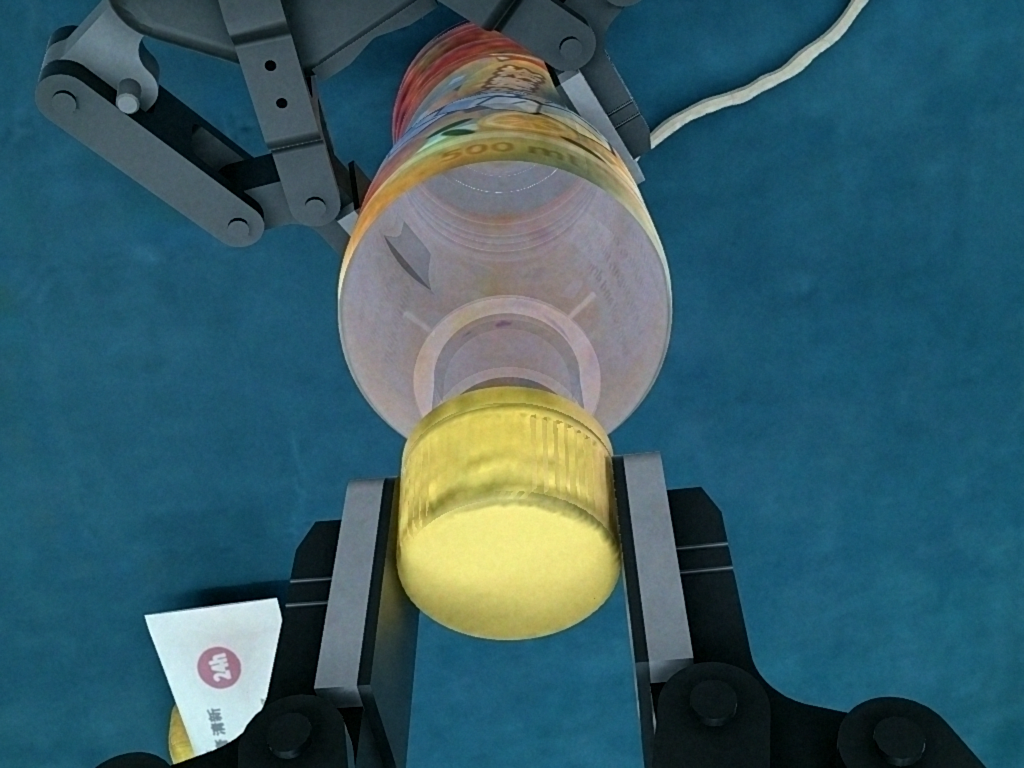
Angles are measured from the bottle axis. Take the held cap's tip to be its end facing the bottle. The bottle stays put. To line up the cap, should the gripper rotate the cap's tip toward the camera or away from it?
Rotate the tip 14° away from the camera.

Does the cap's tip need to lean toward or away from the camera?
It needs to lean away from the camera.

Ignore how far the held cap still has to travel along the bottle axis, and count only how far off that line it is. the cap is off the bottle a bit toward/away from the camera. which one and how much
toward, 5 mm
